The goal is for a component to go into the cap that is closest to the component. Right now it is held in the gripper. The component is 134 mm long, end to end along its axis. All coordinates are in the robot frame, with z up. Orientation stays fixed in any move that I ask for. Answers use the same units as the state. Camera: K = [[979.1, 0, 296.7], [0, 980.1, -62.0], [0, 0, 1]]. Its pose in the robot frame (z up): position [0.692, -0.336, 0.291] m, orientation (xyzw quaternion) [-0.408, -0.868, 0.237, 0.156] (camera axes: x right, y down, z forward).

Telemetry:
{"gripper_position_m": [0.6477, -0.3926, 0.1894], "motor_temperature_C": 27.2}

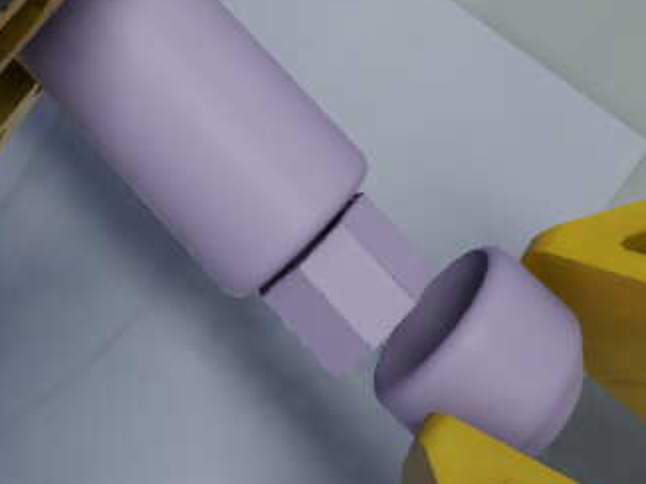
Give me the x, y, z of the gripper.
[0.6477, -0.3926, 0.1894]
